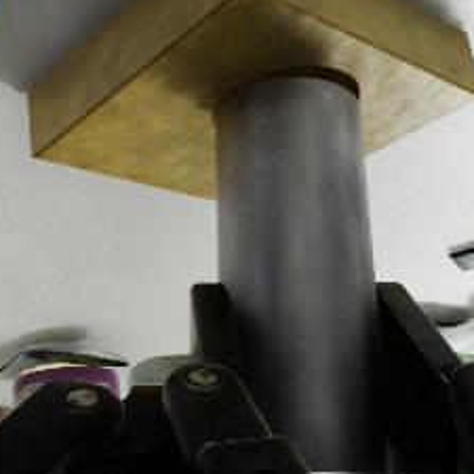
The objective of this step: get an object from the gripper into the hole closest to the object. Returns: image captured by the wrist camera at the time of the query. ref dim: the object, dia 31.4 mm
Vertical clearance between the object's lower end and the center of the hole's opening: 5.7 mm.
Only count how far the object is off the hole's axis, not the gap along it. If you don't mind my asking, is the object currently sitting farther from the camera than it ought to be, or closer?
closer
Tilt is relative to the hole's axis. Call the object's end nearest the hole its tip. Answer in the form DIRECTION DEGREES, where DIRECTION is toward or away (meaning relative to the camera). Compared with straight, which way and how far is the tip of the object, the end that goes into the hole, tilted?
away 4
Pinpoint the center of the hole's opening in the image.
(285, 107)
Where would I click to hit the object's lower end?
(286, 118)
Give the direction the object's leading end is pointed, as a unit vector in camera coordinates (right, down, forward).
[0.01, -0.94, 0.34]
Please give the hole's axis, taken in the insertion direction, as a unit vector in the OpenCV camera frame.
[-0.10, -0.95, 0.30]
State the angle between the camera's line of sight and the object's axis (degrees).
59°
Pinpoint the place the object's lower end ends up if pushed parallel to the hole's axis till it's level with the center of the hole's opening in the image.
(282, 96)
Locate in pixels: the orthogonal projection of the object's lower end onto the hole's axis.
(288, 129)
